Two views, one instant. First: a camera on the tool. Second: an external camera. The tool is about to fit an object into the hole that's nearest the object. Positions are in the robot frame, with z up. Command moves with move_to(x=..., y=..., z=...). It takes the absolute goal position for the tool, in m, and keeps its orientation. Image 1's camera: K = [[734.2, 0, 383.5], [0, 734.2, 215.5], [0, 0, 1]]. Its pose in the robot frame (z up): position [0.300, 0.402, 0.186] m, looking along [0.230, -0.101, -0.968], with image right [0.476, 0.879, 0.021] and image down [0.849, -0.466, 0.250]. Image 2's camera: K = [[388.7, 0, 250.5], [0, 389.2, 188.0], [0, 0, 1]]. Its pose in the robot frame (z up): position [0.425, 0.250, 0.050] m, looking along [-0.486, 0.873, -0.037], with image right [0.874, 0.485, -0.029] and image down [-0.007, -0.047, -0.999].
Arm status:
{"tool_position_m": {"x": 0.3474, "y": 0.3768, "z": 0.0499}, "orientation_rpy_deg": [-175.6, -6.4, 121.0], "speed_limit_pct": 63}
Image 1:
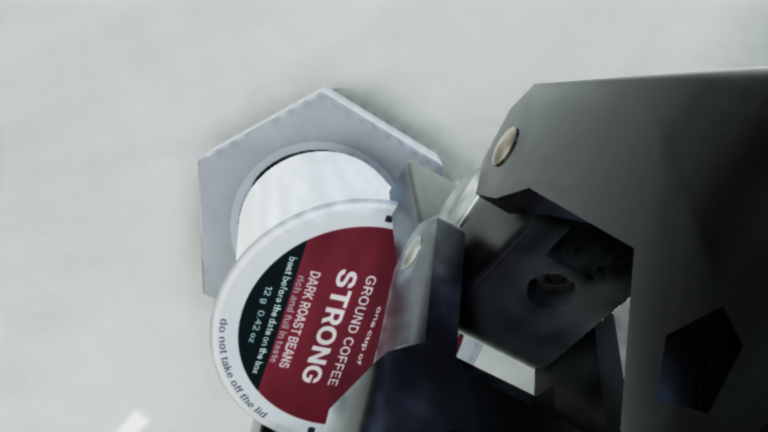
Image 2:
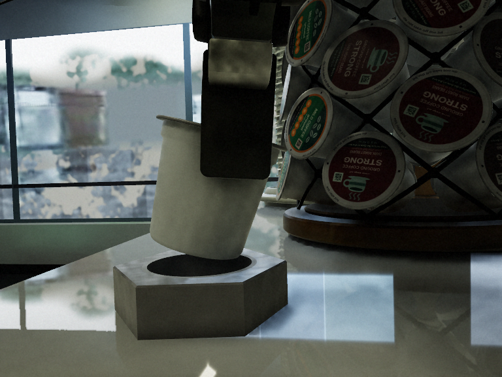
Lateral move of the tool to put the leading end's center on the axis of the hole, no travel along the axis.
move_to(x=0.3506, y=0.3749, z=0.0499)
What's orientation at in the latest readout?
[-175.6, -6.4, 121.0]
